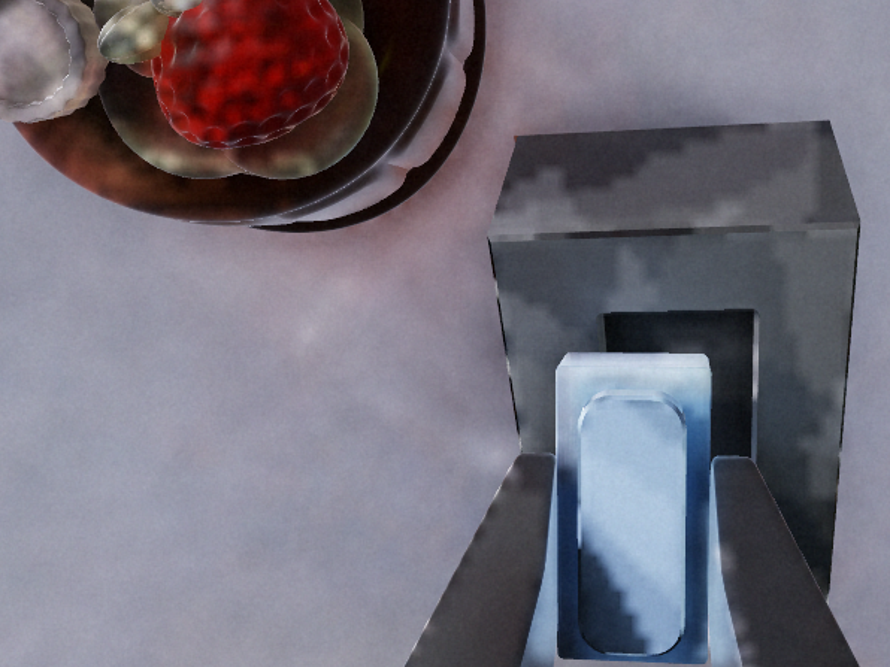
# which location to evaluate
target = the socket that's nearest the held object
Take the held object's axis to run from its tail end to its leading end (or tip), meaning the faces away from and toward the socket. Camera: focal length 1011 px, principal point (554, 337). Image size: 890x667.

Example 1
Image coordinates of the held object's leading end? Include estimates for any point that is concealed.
(635, 491)

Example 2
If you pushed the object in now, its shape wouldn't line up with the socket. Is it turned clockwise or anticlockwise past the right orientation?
It's turned clockwise past it.

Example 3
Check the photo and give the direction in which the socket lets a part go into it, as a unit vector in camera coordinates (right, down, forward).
[0.10, -0.57, 0.81]

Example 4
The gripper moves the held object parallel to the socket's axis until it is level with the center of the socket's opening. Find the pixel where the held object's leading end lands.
(638, 423)

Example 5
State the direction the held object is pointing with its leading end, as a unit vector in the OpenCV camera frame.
[0.11, -0.11, 0.99]

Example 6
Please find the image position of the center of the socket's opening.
(680, 426)

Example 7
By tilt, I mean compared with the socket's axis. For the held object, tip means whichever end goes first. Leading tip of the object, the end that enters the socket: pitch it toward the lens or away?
Toward the lens

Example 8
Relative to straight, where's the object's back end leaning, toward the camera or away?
It's leaning toward the camera.

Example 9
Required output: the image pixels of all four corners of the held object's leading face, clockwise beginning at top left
(563, 352), (708, 353), (705, 628), (565, 623)

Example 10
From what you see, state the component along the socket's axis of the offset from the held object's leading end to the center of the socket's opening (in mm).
12.0

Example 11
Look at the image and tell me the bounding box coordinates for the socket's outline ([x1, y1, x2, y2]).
[595, 308, 759, 525]
